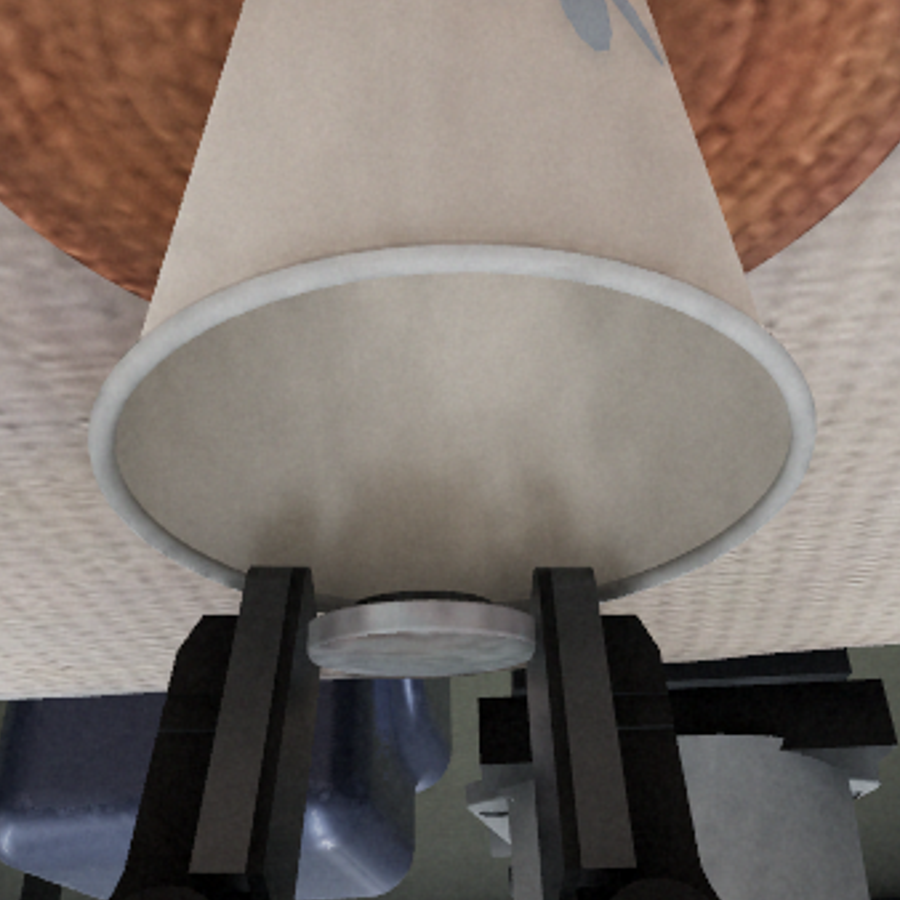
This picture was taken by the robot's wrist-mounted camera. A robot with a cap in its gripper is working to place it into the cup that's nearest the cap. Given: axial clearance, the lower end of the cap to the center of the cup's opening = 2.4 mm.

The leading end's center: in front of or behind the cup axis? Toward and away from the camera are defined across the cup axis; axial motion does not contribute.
Behind

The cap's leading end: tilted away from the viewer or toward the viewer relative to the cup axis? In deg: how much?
9 degrees toward

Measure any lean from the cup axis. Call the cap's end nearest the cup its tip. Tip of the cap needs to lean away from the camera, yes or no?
Yes

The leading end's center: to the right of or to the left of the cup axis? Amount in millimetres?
4.2 mm left

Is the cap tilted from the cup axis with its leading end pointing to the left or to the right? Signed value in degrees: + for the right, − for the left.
0

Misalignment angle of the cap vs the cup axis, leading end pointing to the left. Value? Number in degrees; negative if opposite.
0
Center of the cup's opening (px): (458, 493)
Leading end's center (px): (422, 607)
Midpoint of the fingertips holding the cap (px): (422, 656)
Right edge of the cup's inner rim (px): (783, 487)
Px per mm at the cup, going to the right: 9.6
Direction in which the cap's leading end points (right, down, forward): [-0.03, -0.92, 0.40]
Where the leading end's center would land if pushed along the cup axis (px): (422, 589)
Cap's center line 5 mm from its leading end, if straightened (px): (423, 646)
